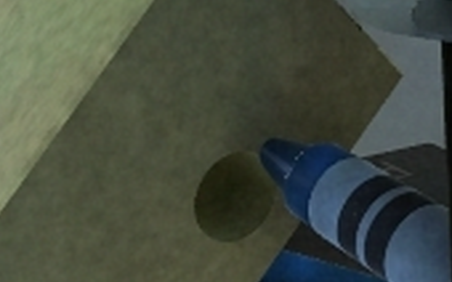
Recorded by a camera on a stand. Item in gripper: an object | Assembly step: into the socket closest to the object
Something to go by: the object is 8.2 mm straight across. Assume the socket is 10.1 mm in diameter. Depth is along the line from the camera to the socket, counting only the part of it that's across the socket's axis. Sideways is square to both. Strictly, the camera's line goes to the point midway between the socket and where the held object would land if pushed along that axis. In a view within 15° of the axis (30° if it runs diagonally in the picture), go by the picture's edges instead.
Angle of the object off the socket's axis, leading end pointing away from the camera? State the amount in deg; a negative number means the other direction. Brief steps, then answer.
If it were straight, the object would be seen about 39° from end-on
It's seen about 41° from end-on
Its tail end leans 41 - 39 = 2° away from the camera, so its leading end points toward the camera
Final answer: -2
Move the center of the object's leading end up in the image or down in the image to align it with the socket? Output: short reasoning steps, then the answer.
Leading end at [267, 149], socket at [236, 197]
Gap along the axis ≈ 1.5 mm
Pushed straight in, it lands at [259, 144]
Its miss has a component of 57.0 px up in the image
Scale that way ≈ 9.62 px/mm
Offset = 57.0 / 9.62 = 5.9 mm
Final answer: Down
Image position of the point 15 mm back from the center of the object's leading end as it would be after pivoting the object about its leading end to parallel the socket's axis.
[358, 198]
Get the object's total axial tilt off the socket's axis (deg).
3
